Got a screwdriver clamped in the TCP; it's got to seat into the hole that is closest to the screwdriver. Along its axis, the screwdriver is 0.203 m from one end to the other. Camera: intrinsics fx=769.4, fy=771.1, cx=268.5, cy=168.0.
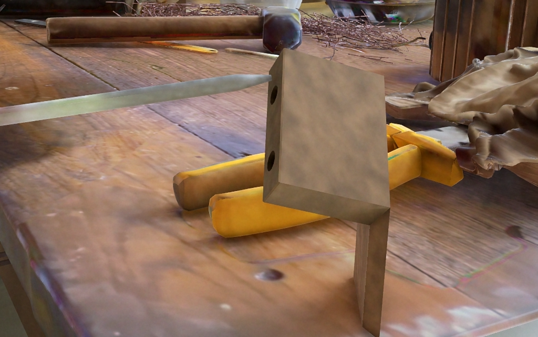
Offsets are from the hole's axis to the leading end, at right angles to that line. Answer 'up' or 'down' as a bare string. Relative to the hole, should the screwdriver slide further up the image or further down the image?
down
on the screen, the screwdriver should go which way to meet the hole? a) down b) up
a
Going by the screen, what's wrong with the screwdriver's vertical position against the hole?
It's high
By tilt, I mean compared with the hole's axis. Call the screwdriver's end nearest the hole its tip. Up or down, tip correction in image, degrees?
Down 22°
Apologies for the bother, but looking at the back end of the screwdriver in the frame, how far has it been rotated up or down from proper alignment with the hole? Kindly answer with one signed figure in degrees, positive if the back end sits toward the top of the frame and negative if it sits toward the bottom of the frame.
-22°
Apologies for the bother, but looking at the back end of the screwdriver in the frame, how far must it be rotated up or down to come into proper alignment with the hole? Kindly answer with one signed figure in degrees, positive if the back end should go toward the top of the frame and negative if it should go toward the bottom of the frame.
+22°
